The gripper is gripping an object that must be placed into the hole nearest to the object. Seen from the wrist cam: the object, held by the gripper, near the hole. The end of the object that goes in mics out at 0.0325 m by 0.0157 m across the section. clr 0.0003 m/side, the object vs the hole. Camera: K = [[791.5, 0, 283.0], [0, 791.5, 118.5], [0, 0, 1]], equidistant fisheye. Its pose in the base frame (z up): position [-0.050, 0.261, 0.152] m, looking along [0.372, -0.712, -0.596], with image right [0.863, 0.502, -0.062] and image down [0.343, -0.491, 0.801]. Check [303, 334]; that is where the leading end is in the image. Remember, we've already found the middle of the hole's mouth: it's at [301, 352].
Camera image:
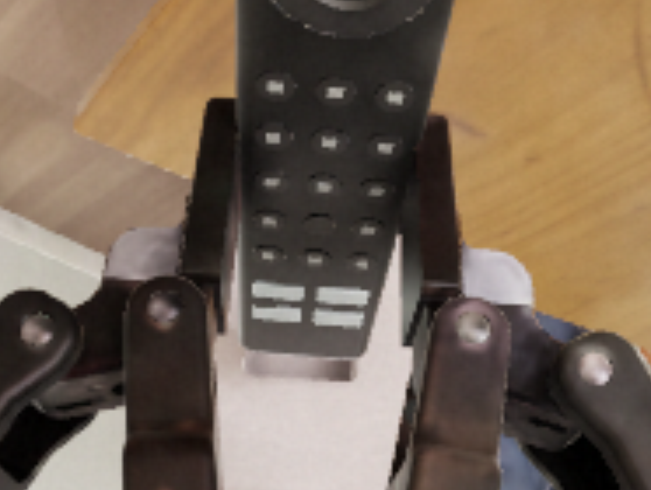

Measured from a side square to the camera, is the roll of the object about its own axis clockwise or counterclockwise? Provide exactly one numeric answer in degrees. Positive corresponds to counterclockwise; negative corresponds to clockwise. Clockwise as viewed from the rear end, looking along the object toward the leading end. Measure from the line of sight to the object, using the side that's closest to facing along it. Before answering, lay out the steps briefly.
Across its leading end, its midline runs from [246, 329] to [360, 338]
Square to the camera, that would run from [247, 326] to [360, 341]
So it's rolled about 3° counterclockwise
Answer: +3
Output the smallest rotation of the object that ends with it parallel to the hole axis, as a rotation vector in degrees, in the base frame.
[7, 3, 0]
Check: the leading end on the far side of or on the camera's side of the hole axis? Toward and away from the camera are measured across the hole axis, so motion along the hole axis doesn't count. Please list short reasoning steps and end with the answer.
Leading end at [303, 334], hole at [301, 352]
Gap along the axis ≈ 26.8 mm
Pushed straight in, it lands at [298, 367]
Its miss has a component of 14.5 px towards the camera
Scale that way ≈ 3.22 px/mm
Offset = 14.5 / 3.22 = 4.5 mm
Answer: camera's side
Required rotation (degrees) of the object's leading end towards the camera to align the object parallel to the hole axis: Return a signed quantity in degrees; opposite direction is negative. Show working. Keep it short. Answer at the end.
If it were straight, the object would be seen about 21° from end-on
It's seen about 29° from end-on
Its rear end leans 29 - 21 = 8° away from the camera, so its leading end points towards the camera
Answer: -8
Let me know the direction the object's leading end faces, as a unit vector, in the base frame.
[0.47, -0.87, 0.13]
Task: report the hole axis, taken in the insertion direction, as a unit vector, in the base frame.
[0.47, -0.88, 0.00]
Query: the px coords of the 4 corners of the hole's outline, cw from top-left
[246, 323], [358, 330], [357, 382], [241, 375]
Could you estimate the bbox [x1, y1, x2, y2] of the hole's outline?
[241, 323, 358, 382]
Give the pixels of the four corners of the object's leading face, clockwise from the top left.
[249, 305], [361, 313], [360, 363], [243, 354]
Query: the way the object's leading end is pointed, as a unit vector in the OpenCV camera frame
[-0.04, 0.69, 0.72]
